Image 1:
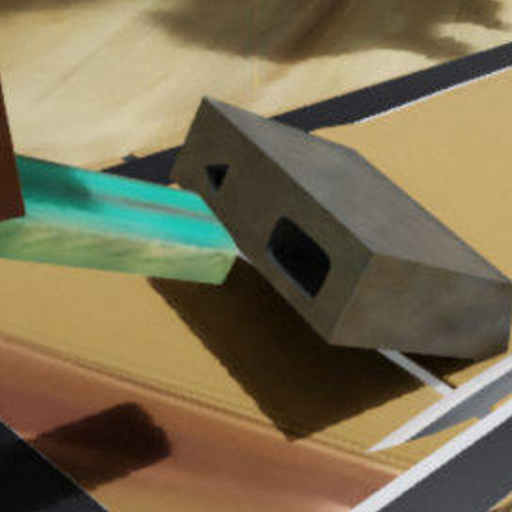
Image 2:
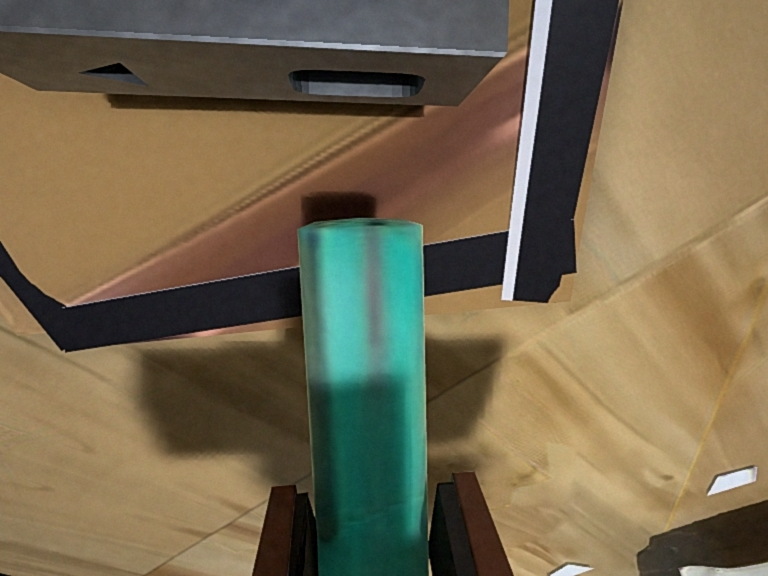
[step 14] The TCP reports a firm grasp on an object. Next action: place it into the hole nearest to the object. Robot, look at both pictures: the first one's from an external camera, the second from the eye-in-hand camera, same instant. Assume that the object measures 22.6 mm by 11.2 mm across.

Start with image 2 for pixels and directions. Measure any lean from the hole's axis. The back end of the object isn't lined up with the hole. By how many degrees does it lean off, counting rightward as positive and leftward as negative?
+2°
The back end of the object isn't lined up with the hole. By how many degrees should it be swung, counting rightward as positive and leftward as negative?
-2°
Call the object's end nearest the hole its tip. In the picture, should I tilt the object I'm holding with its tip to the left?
No
